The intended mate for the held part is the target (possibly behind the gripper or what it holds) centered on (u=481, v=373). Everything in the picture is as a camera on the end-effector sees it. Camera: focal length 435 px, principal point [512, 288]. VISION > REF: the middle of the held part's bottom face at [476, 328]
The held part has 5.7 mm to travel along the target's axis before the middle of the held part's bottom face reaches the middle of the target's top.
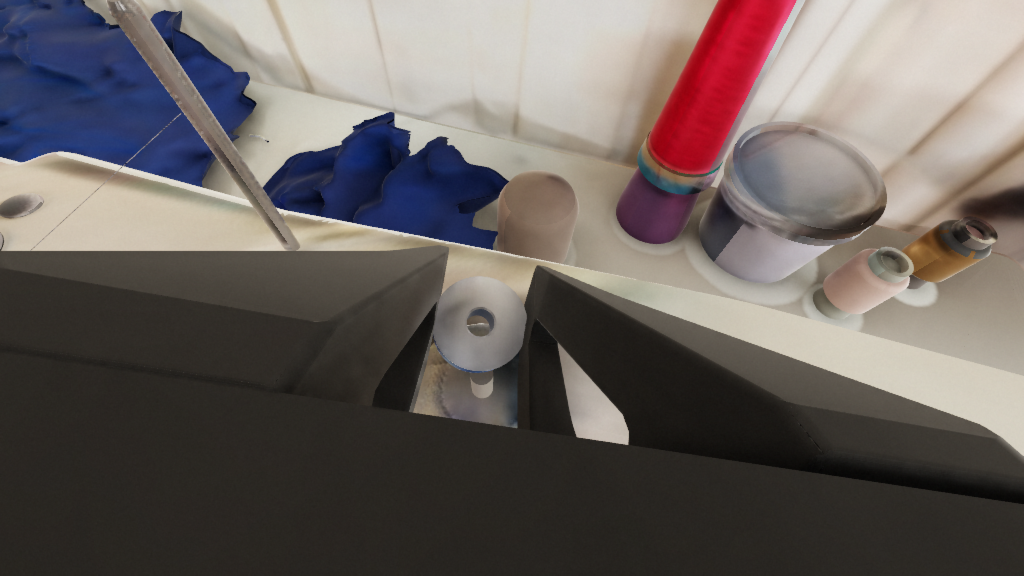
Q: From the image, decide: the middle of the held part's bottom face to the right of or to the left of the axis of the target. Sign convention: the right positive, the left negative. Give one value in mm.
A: -0.4

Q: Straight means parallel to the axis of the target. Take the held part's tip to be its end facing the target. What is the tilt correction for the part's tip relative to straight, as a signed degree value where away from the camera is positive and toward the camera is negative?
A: -16°

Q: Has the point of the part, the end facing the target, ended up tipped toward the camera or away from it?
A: Away from it

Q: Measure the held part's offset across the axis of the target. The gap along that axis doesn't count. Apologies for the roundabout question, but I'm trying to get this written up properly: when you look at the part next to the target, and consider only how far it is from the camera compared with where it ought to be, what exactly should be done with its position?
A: Move it closer to the camera
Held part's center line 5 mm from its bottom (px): [479, 325]
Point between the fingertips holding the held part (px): [487, 281]
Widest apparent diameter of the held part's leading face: 88 px
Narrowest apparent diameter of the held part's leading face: 87 px
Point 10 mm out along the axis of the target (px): [480, 359]
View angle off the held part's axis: 10 degrees
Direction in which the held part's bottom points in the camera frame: [-0.17, 0.23, 0.96]
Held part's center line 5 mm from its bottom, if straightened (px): [476, 319]
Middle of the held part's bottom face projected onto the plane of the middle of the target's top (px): [477, 337]
